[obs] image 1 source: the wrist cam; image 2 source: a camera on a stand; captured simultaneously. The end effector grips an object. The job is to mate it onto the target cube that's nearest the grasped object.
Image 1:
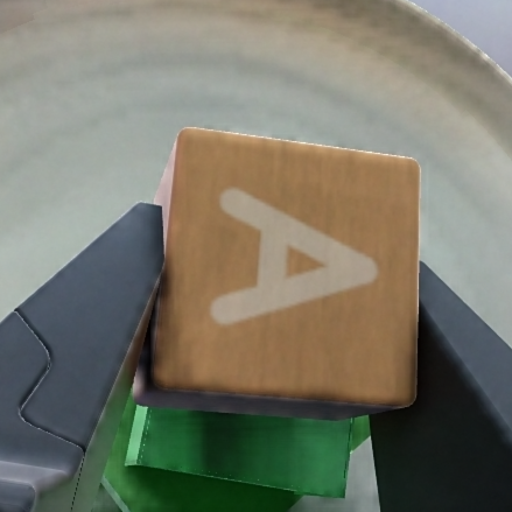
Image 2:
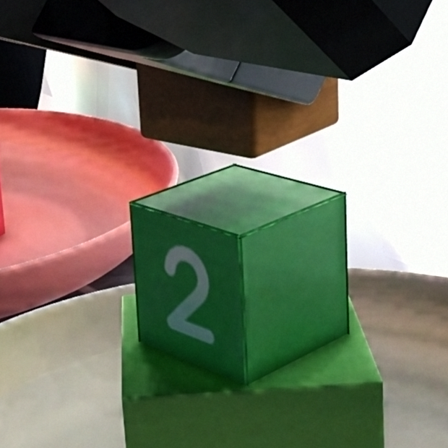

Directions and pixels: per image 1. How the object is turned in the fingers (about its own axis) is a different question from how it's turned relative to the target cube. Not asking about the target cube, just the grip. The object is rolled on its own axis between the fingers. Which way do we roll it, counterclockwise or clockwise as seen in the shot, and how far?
Clockwise, 5°
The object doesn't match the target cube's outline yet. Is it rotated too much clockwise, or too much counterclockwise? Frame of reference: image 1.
It's rotated too much counterclockwise.
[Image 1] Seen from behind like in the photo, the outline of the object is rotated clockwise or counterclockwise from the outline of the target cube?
counterclockwise
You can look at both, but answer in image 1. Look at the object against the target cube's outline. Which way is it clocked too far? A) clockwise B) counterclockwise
B
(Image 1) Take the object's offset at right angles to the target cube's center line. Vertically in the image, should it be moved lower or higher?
Lower
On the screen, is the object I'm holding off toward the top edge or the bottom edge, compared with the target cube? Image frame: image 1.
top
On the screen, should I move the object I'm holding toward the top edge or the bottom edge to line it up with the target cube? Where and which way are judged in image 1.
bottom
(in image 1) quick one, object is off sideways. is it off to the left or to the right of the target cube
to the left
